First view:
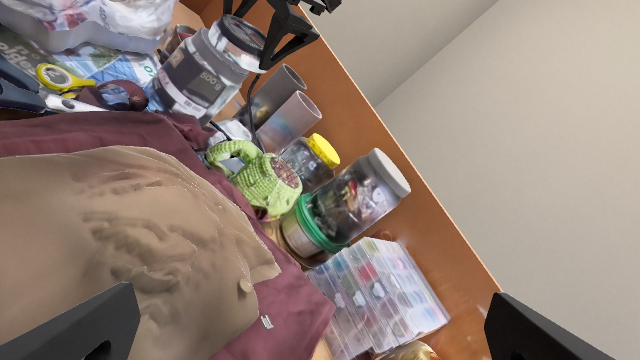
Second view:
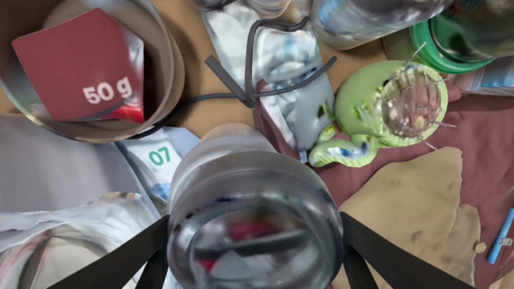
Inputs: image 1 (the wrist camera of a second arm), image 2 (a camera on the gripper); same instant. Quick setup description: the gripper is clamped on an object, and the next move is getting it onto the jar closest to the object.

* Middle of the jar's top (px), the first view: (225, 51)
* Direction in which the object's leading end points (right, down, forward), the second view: [-0.01, -0.41, 0.91]
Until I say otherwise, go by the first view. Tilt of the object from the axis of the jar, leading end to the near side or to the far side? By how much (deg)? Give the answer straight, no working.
6 degrees to the far side
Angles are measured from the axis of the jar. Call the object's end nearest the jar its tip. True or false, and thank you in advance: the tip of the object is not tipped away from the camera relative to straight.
False
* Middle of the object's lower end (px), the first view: (239, 52)
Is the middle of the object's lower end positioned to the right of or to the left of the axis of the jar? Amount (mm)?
12.4 mm right
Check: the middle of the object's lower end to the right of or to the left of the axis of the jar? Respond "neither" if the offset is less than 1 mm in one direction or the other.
Right
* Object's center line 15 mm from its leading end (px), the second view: (255, 239)
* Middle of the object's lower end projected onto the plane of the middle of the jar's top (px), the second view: (253, 205)
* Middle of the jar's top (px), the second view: (233, 213)
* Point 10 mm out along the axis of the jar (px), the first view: (231, 46)
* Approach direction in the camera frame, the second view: [-0.10, -0.20, 0.97]
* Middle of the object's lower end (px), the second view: (255, 217)
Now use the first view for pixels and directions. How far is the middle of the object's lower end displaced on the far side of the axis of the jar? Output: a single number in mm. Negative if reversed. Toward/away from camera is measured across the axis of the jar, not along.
-5.3
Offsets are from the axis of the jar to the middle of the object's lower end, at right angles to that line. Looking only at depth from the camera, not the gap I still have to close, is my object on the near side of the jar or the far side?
It's on the near side.
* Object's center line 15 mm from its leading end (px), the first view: (245, 42)
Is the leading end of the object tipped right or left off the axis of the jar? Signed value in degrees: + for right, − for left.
12
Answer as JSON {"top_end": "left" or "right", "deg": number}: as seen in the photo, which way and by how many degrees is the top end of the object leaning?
{"top_end": "left", "deg": 12}
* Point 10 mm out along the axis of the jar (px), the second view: (232, 222)
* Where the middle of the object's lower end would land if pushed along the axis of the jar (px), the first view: (232, 59)
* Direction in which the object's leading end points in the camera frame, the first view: [-0.57, 0.67, 0.47]
